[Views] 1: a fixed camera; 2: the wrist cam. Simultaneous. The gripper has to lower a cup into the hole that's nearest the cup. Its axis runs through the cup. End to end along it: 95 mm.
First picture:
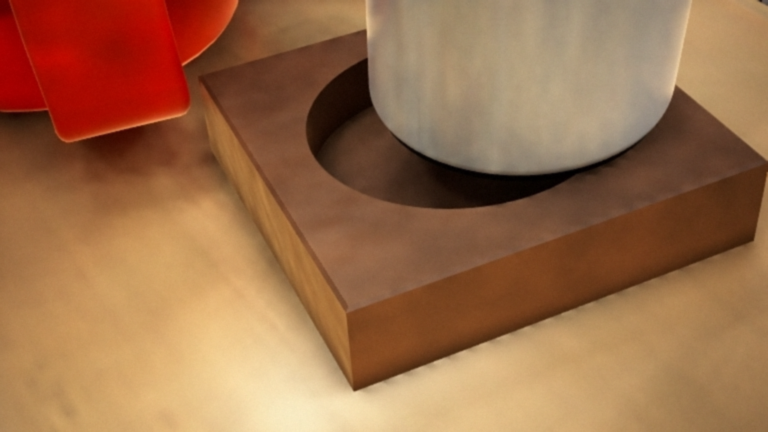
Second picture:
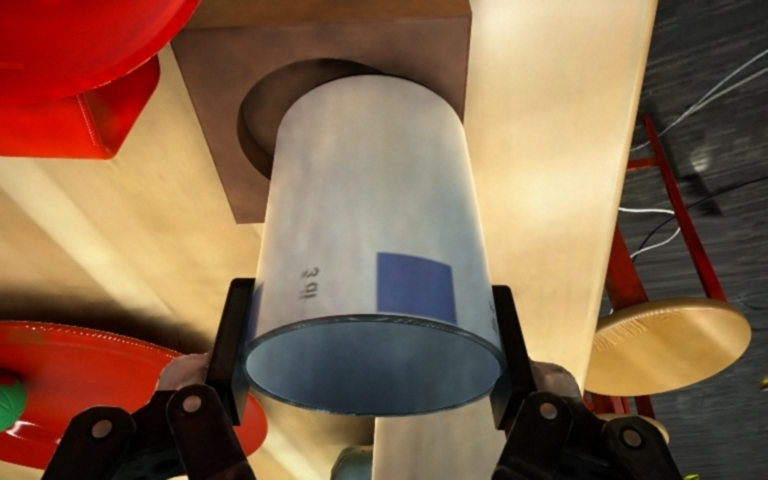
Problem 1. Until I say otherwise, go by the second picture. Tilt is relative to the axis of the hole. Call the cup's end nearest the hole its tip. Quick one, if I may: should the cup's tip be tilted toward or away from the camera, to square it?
Away
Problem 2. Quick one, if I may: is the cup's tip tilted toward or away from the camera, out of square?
Toward
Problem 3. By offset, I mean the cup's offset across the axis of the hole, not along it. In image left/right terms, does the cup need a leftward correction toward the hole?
Yes
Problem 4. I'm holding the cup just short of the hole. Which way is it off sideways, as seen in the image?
Right.
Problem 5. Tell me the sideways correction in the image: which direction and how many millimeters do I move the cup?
Left, 15 mm
